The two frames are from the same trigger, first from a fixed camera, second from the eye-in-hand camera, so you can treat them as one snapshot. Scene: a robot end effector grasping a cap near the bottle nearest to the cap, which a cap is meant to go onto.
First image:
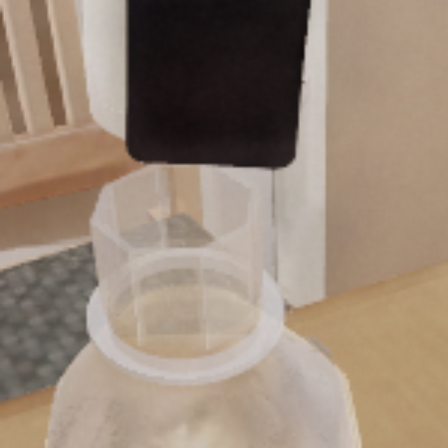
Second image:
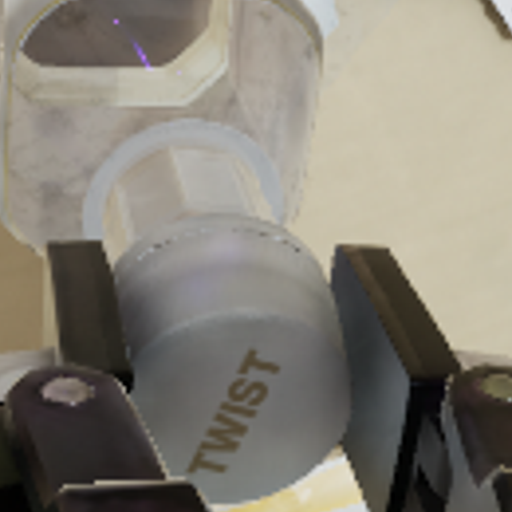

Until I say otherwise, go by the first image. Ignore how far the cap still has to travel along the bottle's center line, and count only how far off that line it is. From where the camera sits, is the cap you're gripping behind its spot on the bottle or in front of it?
Behind

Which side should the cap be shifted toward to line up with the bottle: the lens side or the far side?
the lens side

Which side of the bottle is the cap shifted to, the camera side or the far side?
The far side, 1.5 mm.

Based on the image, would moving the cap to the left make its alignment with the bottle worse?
No

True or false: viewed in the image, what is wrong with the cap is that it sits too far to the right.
True

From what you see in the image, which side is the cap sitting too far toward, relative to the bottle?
The right
